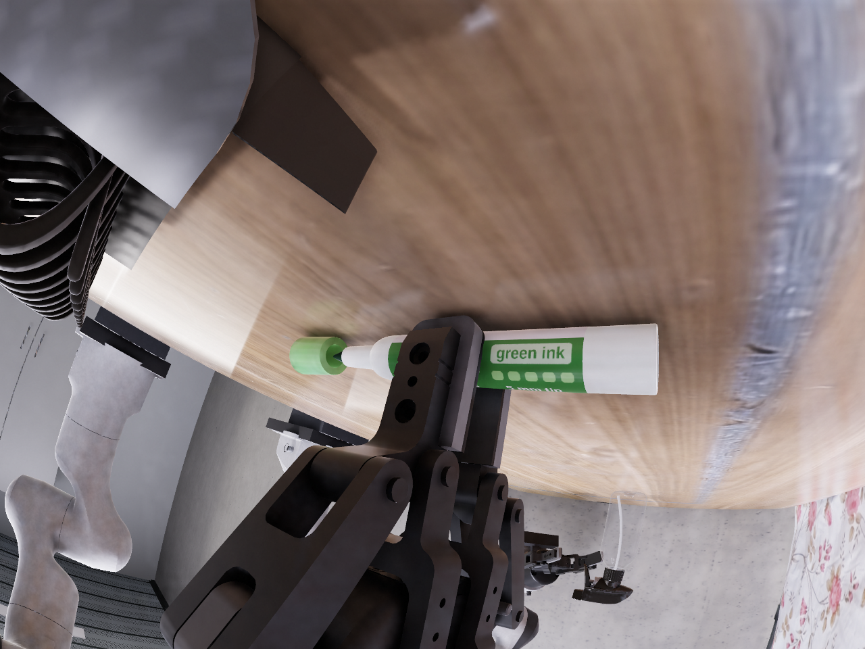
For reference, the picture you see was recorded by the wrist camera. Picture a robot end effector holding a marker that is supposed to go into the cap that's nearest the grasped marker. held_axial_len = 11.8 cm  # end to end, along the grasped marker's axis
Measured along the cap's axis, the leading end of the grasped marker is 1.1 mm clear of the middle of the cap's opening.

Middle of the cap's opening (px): (335, 356)
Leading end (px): (335, 356)
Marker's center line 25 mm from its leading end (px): (380, 357)
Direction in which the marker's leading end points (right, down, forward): [-0.82, 0.04, 0.57]
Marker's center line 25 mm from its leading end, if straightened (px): (378, 356)
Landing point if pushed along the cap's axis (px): (334, 356)

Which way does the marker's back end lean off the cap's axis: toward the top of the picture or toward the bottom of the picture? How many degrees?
1 degree down

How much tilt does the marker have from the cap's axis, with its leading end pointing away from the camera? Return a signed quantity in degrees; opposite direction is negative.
-3

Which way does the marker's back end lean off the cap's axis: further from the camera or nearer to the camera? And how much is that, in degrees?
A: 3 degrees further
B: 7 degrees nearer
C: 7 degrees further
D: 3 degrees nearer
A
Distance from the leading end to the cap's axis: 0.5 mm
